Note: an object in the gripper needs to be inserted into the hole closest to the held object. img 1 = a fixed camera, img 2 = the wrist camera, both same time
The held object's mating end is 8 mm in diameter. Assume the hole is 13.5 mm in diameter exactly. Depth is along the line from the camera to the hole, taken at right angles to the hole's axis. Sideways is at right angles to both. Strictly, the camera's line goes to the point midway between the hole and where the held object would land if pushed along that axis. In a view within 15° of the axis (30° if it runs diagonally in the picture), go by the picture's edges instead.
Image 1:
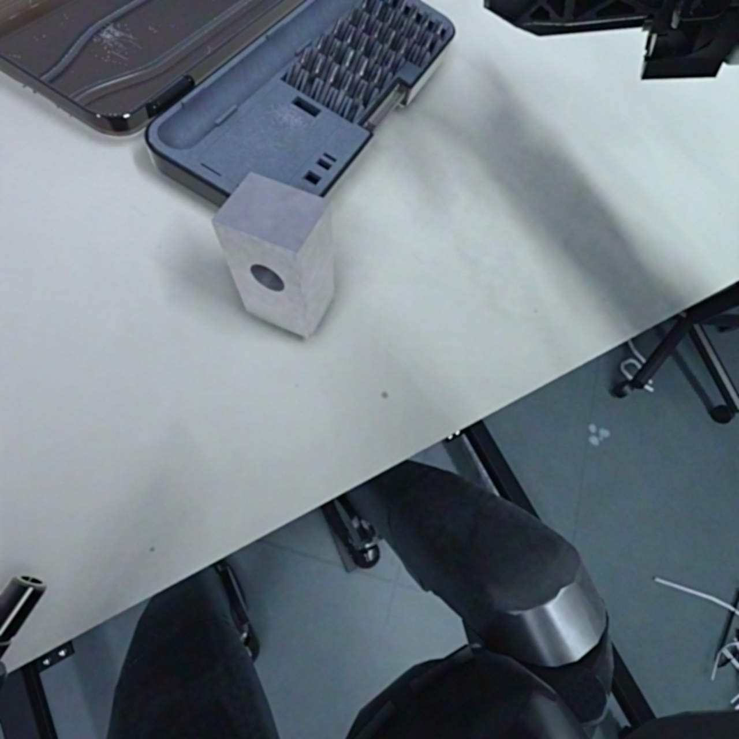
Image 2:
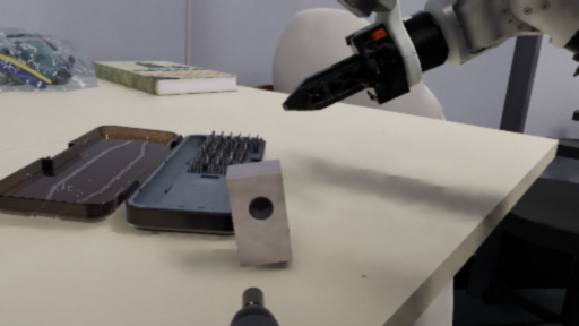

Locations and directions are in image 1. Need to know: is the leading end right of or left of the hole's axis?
left
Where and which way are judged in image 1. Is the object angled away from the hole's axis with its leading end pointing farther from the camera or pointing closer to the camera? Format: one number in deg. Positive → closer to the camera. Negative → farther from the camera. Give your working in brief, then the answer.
If it were straight, the object would be seen about 105° from end-on
It's seen about 103° from end-on
Its back end leans 105 - 103 = 2° closer to the camera, so its leading end points farther from the camera
Answer: -2
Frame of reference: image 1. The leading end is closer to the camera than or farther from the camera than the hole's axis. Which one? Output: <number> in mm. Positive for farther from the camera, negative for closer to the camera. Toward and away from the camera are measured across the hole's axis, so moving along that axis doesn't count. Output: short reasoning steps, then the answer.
Image 1: leading end at (31, 580), hole at (267, 278)
Image 2: leading end at (253, 296), hole at (261, 208)
Let g be the gap along the axis, d the offset away from image 1's camera, and s the offset to the right in image 1
s ≈ -6.3 mm
In image 1 it looks 86.8 mm out along the axis: 0.88 g + 0.47 d + 0.01 s = 86.8
In image 2 it looks 29.8 mm out along the axis: 0.37 g + 0.86 d + 0.35 s = 29.8
Solving: g = 102.4 mm, d = -6.8 mm
Answer: -6.8
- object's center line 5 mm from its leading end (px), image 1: (15, 603)
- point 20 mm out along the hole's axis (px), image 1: (237, 322)
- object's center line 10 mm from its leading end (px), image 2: (253, 312)
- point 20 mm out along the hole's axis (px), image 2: (261, 223)
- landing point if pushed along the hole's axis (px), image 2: (254, 194)
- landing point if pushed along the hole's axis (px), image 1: (256, 259)
